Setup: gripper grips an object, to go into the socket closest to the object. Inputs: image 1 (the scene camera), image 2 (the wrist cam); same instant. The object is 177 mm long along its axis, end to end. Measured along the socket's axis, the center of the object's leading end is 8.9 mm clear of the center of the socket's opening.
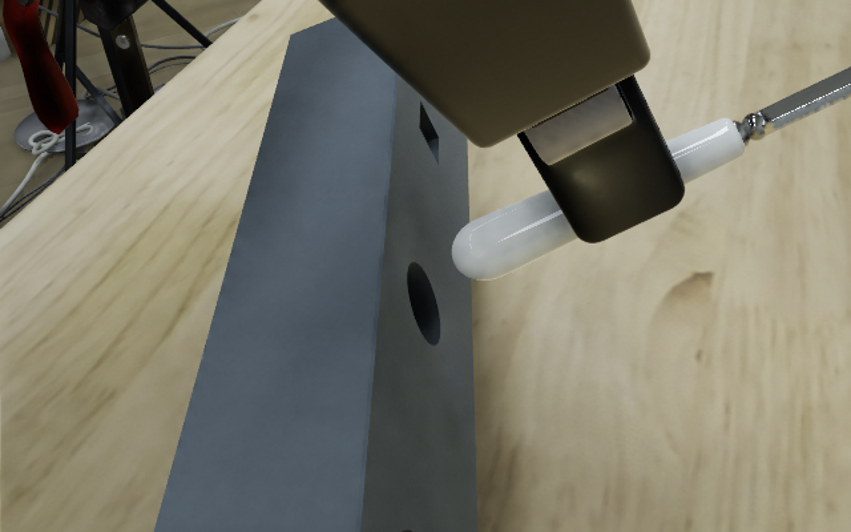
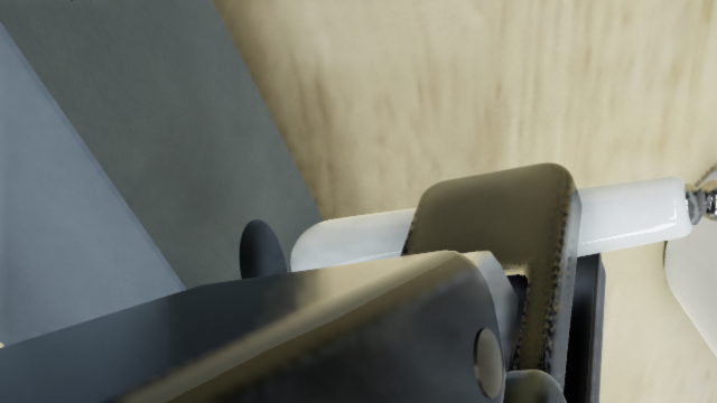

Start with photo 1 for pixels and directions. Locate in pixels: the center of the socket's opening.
(424, 303)
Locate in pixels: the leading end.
(454, 262)
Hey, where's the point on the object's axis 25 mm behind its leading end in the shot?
(563, 212)
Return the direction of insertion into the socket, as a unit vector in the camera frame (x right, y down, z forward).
[-0.92, 0.27, 0.28]
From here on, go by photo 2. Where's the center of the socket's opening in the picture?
(265, 270)
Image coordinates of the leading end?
(296, 267)
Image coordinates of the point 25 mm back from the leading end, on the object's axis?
(435, 245)
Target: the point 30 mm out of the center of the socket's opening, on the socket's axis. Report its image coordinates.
(427, 244)
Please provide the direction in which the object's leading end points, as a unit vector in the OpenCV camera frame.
[-0.88, 0.17, 0.45]
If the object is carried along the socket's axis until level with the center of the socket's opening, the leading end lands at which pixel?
(248, 274)
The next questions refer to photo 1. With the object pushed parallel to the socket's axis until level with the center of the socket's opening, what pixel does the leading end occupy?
(415, 274)
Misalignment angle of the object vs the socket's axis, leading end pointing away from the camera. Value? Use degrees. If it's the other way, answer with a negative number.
0
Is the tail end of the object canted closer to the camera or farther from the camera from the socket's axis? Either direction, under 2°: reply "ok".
ok
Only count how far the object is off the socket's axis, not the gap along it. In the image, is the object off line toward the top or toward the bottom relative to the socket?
Toward the top
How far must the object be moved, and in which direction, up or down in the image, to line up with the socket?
6.5 mm down
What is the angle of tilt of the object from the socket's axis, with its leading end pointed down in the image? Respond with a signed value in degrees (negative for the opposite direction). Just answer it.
8
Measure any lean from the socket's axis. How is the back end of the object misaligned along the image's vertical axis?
Tilted up
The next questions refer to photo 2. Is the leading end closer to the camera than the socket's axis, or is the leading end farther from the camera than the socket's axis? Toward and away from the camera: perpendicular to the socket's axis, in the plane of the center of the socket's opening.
closer
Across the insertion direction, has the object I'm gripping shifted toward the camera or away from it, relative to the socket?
It has shifted toward the camera.
